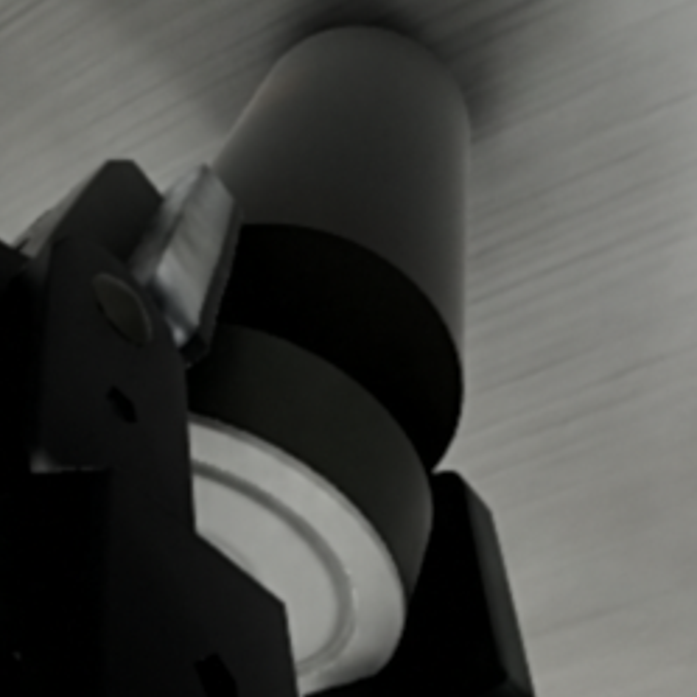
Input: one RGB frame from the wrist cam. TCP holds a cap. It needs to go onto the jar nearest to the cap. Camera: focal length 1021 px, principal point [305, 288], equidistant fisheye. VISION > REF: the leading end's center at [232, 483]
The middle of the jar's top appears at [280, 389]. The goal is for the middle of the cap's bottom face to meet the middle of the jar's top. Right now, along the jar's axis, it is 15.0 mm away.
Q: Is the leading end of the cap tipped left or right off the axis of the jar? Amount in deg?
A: 5° right
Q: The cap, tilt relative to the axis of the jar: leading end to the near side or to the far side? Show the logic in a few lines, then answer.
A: If it were straight, the cap would be seen about 41° from end-on
It's seen about 49° from end-on
Its back end leans 49 - 41 = 8° to the far side, so its leading end points to the near side
So: near side
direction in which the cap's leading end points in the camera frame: [0.27, -0.55, 0.79]
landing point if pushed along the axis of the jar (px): [260, 401]
